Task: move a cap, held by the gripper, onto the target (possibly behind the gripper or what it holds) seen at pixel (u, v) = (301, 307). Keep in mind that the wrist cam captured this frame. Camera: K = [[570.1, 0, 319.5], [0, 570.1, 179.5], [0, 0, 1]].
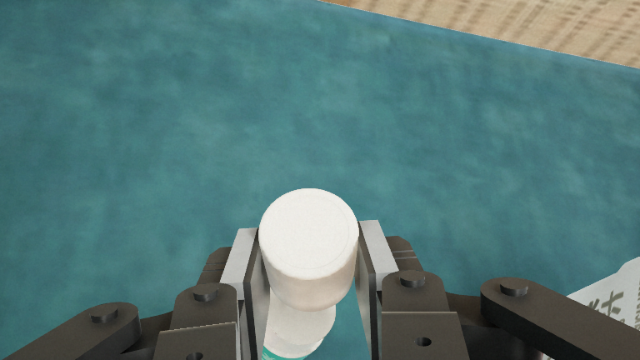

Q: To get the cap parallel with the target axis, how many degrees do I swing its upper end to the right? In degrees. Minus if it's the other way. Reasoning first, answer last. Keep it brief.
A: Lower end at (310, 269)
20 mm back along its center line: (309, 240)
If it were straight, that would be at (329, 244)
The difference has a component of 19.4 px to the left
At about 3.77 px/mm, that's 19.4 / 3.77 = 5.1 mm
Its upper end leans asin(5.1 / 20) = 15° that way, so its lower end points to the right
=> 15
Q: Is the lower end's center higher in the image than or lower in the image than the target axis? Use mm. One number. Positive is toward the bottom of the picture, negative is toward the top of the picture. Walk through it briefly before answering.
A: Lower end at (310, 269), target at (301, 307)
Gap along the axis ≈ 12.3 mm
Pushed straight on, it lands at (301, 282)
Its miss has a component of 25.2 px toward the top of the picture
Scale that way ≈ 3.22 px/mm
Offset = 25.2 / 3.22 = 7.8 mm
=> -7.8
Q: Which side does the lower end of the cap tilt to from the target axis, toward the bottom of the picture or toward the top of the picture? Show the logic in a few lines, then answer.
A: Lower end at (310, 269)
20 mm back along its center line: (309, 240)
If it were straight, that would be at (329, 244)
The difference has a component of 2.9 px toward the top of the picture
At about 3.62 px/mm, that's 2.9 / 3.62 = 0.8 mm
Its upper end leans asin(0.8 / 20) = 2° that way, so its lower end points toward the bottom of the picture
=> Down
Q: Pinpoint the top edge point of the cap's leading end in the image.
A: (311, 229)
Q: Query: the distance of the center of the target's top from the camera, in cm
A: 17.5 cm
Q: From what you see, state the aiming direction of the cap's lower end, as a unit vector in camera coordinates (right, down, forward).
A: [0.01, 0.51, 0.86]
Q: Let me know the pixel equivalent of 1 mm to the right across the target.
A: 3.3
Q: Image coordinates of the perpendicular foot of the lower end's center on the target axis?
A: (310, 296)
